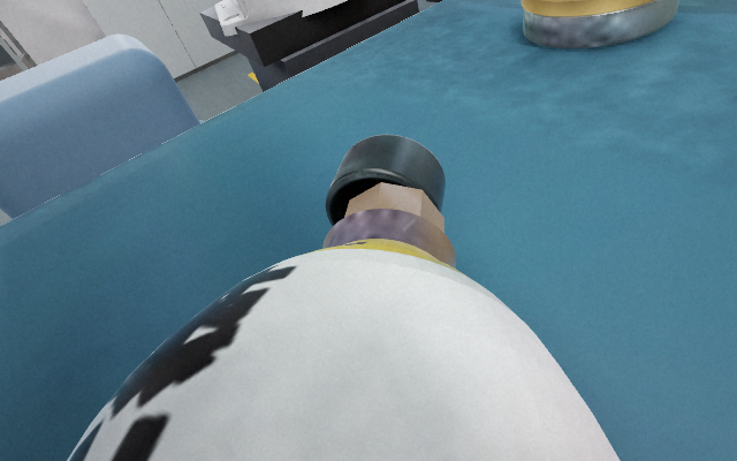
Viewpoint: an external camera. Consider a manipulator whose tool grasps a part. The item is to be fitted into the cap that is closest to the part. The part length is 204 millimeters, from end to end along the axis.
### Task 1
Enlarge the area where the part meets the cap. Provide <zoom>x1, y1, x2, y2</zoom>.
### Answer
<zoom>200, 61, 600, 461</zoom>
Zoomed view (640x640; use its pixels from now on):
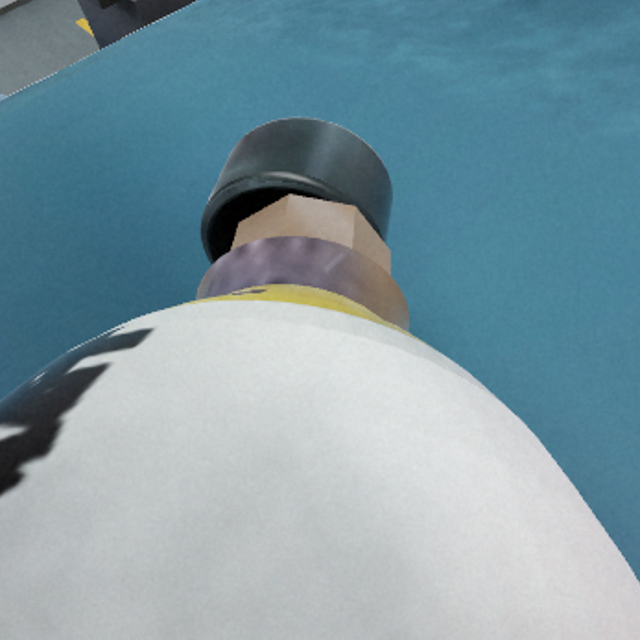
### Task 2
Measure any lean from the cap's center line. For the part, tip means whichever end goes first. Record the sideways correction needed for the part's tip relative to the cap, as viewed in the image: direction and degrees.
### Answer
Right, 4°
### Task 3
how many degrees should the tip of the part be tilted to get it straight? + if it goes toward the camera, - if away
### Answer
+6°
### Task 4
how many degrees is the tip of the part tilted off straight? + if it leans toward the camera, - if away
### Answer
-6°
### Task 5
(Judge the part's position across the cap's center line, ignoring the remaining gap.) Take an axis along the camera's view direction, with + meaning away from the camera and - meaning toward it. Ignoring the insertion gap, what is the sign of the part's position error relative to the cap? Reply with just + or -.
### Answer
-
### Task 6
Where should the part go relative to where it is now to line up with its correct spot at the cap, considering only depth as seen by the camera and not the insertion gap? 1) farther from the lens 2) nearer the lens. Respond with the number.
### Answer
1
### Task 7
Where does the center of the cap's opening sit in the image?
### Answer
(288, 254)
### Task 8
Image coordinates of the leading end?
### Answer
(309, 260)
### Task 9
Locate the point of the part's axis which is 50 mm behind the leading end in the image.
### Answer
(259, 602)
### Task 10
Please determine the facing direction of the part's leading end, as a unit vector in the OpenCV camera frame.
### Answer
[0.14, -0.65, 0.74]
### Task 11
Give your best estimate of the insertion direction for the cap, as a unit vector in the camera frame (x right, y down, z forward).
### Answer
[0.23, -0.70, 0.67]
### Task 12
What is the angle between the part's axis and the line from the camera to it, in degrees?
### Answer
40°
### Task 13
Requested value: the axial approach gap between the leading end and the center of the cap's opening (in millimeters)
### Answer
2.0 mm
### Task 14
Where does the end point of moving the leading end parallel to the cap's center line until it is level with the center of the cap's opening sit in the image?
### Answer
(311, 251)
